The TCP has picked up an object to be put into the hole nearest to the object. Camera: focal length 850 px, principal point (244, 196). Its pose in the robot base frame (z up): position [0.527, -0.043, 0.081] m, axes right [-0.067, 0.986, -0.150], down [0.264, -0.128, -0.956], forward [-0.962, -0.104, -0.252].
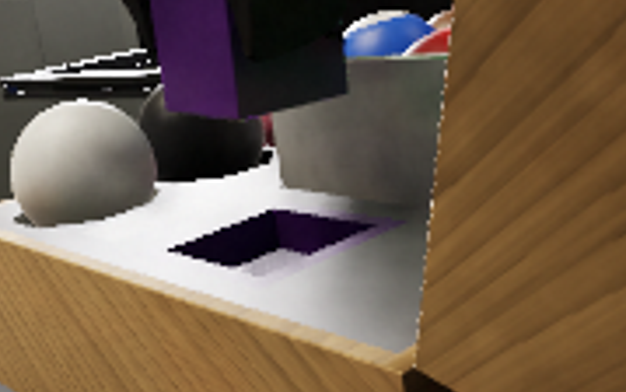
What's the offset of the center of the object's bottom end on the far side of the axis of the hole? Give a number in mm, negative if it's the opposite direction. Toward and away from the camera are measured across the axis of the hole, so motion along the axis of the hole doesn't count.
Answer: 5.8

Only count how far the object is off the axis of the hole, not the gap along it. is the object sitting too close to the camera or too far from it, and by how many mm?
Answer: too far from the camera, 5.8 mm

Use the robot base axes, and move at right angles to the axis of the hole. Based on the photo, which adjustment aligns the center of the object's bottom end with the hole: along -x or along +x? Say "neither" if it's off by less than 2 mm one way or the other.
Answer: +x

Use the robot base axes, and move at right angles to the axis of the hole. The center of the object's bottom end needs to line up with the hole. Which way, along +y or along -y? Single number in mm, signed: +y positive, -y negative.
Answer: -0.8

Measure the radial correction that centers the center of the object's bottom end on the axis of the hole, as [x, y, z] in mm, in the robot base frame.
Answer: [5.9, -0.8, 0.0]

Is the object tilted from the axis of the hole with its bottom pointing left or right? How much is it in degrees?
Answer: 2 degrees left

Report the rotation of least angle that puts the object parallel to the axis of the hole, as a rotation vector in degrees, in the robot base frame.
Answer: [2, 0, 0]
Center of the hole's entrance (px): (268, 238)
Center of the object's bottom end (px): (256, 104)
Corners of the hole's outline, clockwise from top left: (162, 249), (274, 207), (377, 226), (259, 277)
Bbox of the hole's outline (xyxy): [162, 207, 377, 277]
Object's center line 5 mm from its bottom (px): (252, 73)
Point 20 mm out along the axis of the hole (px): (249, 118)
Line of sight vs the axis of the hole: 72 degrees
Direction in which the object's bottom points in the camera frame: [0.12, 0.96, 0.25]
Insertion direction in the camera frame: [0.15, 0.96, 0.25]
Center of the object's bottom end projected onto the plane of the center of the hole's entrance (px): (274, 226)
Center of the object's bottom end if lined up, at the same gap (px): (248, 110)
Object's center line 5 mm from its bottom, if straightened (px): (251, 73)
